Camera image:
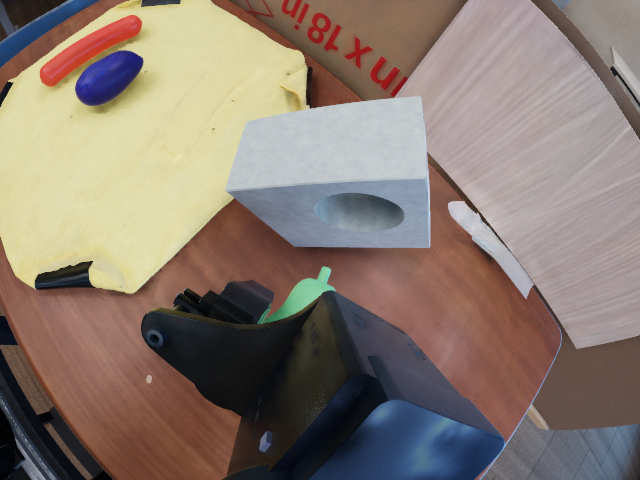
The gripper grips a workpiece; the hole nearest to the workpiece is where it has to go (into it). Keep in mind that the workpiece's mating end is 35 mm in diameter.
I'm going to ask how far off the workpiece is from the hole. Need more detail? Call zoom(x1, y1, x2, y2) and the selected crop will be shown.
zoom(220, 130, 440, 350)
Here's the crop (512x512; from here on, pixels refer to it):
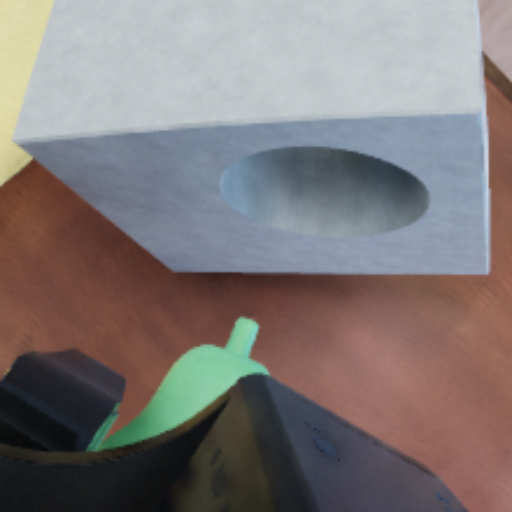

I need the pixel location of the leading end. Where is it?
(249, 320)

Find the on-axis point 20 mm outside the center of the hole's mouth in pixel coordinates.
(314, 297)

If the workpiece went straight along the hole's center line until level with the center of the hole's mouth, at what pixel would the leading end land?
(264, 200)

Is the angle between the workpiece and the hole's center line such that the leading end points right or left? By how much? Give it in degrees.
right, 14 deg

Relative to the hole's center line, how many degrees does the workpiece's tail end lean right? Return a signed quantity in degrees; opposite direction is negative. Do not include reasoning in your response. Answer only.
-14

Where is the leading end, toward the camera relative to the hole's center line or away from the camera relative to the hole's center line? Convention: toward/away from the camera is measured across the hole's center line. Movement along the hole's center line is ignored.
away

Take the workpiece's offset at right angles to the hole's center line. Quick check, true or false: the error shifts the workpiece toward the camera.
False

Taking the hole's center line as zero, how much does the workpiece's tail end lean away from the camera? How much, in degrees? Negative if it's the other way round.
6

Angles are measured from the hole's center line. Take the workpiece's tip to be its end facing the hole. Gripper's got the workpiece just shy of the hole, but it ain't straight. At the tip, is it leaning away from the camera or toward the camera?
Toward

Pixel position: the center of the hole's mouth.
(323, 197)
